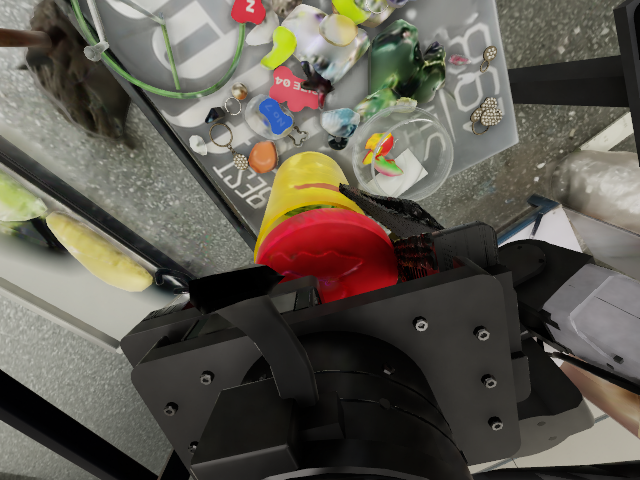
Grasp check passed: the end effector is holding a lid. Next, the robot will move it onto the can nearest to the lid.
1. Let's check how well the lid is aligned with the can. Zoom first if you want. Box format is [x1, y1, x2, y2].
[230, 120, 500, 390]
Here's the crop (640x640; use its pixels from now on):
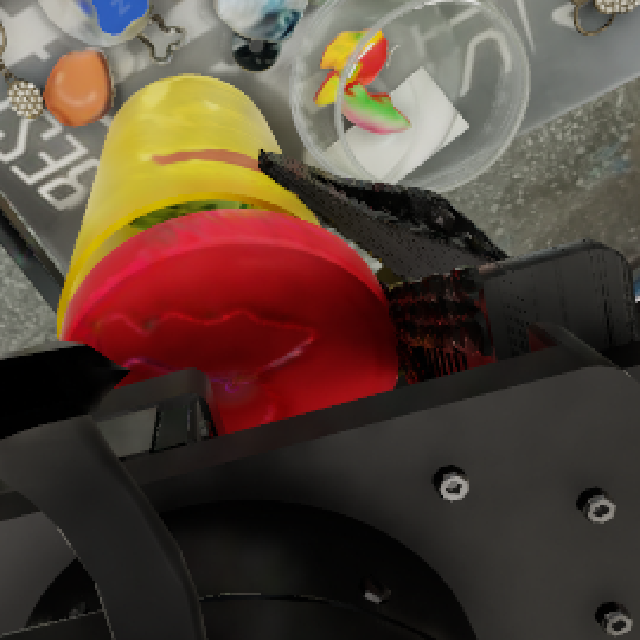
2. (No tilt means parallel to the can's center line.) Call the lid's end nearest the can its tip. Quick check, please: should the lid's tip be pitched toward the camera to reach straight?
No
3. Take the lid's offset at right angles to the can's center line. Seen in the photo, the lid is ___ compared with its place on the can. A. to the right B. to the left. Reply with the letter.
A
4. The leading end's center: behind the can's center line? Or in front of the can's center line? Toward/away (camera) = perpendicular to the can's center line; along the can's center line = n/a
Behind
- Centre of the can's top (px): (207, 333)
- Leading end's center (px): (226, 353)
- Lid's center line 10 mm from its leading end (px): (230, 379)
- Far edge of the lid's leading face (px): (241, 459)
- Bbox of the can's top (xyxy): [57, 191, 353, 448]
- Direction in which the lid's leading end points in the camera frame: [-0.09, -0.57, 0.81]
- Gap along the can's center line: 9 mm
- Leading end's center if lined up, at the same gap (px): (210, 351)
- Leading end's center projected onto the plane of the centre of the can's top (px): (223, 336)
